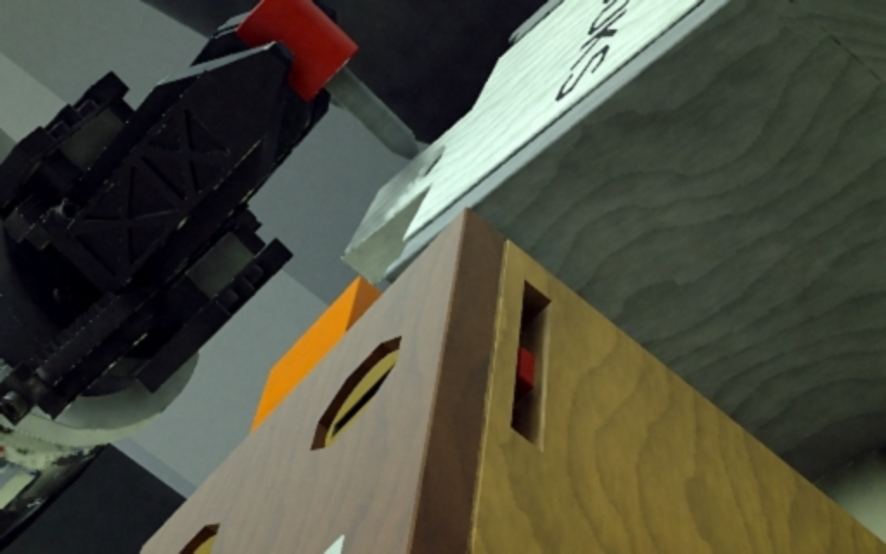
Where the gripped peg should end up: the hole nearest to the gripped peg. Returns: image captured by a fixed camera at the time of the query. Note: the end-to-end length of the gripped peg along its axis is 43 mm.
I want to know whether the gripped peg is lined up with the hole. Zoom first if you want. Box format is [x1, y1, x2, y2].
[250, 20, 470, 240]
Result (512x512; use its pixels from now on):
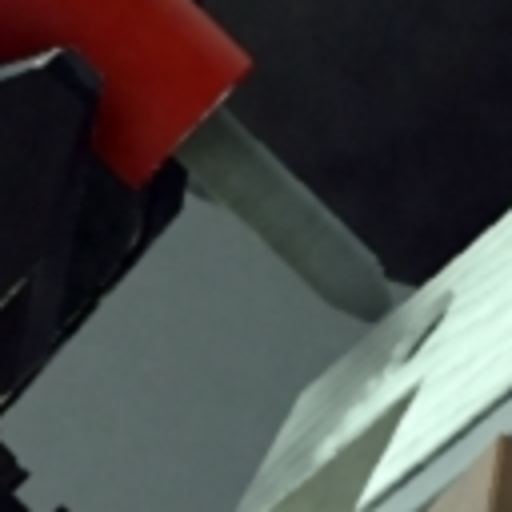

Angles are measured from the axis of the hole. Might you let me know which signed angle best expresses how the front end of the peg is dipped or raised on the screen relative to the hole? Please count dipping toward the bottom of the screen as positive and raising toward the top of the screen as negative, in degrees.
+5°

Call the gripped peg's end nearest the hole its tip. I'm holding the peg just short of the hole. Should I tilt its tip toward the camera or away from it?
Away from the camera.

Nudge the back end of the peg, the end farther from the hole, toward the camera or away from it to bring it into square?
Toward the camera

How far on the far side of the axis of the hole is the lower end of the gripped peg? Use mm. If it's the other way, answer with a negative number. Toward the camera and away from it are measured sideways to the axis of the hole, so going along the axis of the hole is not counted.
10

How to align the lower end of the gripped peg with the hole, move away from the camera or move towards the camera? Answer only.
towards

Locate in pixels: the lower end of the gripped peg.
[384, 313]

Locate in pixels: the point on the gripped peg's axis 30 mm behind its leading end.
[136, 70]

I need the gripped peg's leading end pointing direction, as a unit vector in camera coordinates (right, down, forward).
[0.72, 0.69, 0.11]

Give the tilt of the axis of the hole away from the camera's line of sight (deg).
79°

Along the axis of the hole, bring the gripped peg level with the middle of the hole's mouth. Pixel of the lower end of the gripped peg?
[398, 324]

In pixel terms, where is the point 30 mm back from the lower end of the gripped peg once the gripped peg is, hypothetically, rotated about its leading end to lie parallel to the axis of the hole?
[116, 95]

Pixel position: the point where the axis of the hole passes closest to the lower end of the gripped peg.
[405, 321]
